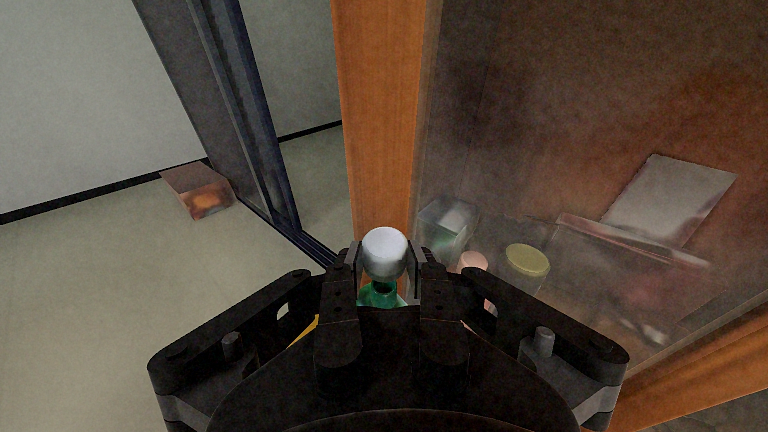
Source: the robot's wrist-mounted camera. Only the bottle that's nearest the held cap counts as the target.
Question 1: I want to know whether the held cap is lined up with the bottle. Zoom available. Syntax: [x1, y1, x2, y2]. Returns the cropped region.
[310, 210, 440, 340]
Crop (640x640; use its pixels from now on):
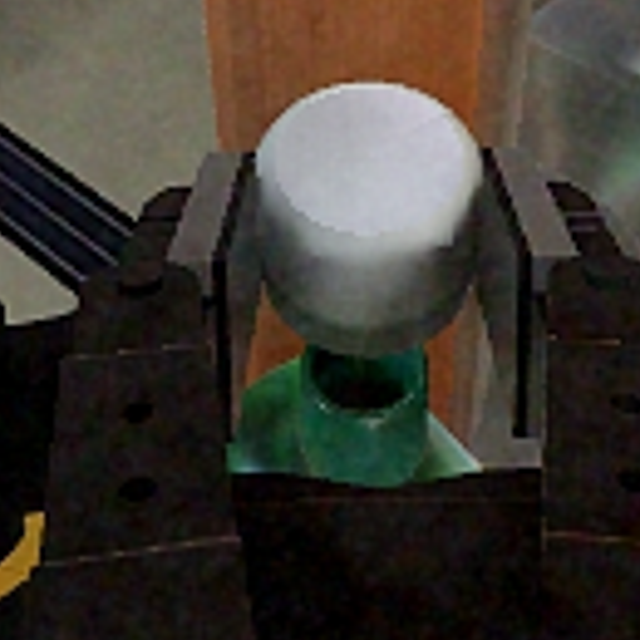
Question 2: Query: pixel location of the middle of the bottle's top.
[364, 365]
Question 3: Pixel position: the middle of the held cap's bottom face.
[367, 261]
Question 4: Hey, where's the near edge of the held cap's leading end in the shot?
[366, 357]
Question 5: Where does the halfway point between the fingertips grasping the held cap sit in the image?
[368, 234]
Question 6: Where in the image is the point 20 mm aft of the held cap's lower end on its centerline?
[368, 175]
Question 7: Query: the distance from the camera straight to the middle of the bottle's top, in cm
20.2 cm
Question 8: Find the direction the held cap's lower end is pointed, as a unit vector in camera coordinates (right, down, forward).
[0.00, 0.72, 0.69]
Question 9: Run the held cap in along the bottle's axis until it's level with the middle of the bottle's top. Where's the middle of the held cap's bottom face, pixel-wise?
[366, 406]
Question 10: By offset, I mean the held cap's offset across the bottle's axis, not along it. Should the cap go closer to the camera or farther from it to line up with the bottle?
Farther
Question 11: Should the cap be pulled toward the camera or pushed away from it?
pushed
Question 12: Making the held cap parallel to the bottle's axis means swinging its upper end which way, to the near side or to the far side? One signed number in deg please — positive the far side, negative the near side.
6
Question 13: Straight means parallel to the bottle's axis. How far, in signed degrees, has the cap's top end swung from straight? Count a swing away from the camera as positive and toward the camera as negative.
-6°
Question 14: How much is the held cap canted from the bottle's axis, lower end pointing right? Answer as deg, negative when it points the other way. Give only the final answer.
0
